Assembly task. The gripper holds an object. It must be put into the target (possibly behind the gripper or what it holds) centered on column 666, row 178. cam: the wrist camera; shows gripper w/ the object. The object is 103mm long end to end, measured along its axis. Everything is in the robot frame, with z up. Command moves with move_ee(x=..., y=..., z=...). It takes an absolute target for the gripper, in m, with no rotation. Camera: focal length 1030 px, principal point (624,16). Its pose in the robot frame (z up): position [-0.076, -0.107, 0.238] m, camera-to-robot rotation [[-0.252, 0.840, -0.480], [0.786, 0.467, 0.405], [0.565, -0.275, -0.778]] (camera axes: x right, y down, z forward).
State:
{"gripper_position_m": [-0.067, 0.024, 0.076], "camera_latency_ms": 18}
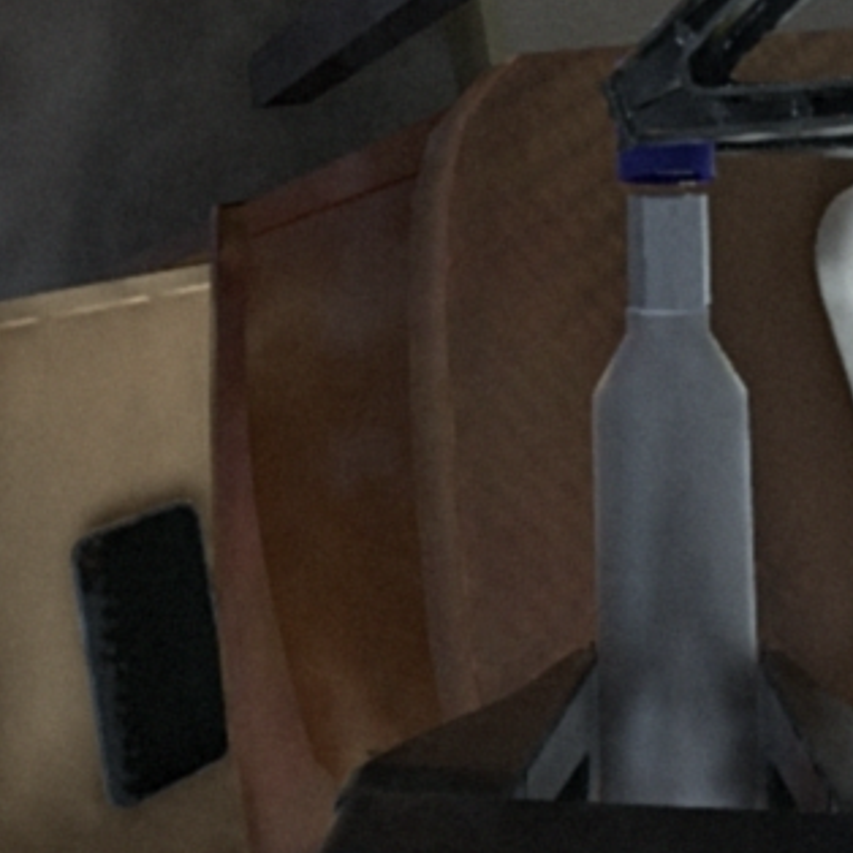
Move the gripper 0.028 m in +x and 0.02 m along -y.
move_ee(x=-0.039, y=0.004, z=0.076)
